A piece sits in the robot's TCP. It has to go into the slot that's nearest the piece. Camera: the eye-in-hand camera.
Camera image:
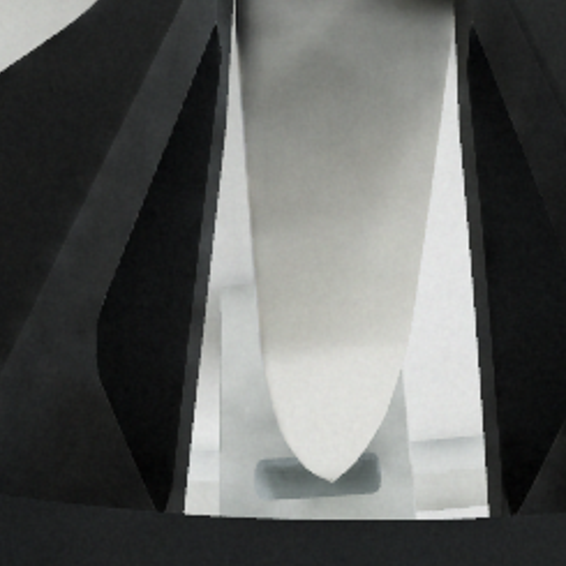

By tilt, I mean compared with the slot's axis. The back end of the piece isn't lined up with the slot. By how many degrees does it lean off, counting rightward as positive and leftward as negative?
+6°
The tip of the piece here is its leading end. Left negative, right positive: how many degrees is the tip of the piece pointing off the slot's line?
-6°
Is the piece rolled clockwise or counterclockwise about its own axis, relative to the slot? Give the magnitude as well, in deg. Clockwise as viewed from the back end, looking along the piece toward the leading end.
9 degrees counterclockwise
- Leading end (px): (329,474)
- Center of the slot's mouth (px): (317,476)
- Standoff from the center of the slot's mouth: 0.2 mm
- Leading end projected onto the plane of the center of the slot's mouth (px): (329,475)
